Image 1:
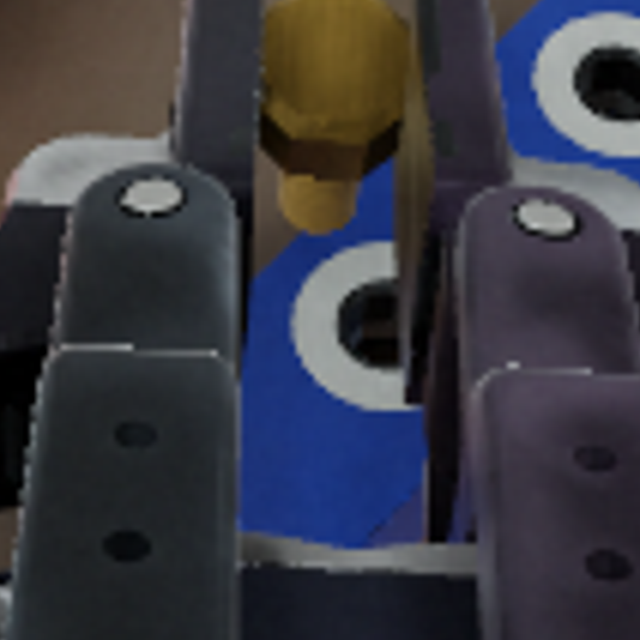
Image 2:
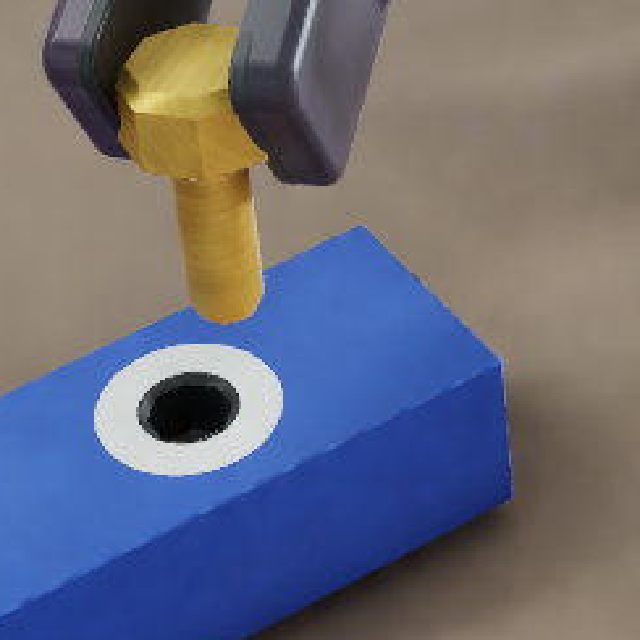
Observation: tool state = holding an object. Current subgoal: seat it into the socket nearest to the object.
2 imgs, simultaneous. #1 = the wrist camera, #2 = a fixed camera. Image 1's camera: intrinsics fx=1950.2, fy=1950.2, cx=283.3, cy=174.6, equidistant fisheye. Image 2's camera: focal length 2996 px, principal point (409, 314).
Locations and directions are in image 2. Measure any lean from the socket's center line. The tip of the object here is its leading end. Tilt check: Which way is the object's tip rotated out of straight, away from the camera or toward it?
The tip is rotated 5° toward the camera.

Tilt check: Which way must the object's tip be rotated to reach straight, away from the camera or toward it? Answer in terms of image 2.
The tip must be rotated 5° away from the camera.

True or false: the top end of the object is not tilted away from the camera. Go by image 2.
False

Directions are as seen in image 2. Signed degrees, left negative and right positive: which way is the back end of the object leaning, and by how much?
+2°

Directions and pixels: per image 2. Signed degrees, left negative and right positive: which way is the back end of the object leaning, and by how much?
+2°

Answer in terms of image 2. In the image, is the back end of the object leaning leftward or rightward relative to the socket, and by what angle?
Rightward, 2°

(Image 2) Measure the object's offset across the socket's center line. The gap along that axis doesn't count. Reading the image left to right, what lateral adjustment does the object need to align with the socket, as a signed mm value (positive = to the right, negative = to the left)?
-6.0 mm

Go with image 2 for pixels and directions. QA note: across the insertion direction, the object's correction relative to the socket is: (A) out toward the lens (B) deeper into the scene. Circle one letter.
B

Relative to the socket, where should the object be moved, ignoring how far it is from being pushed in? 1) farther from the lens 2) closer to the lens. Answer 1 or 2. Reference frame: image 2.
1
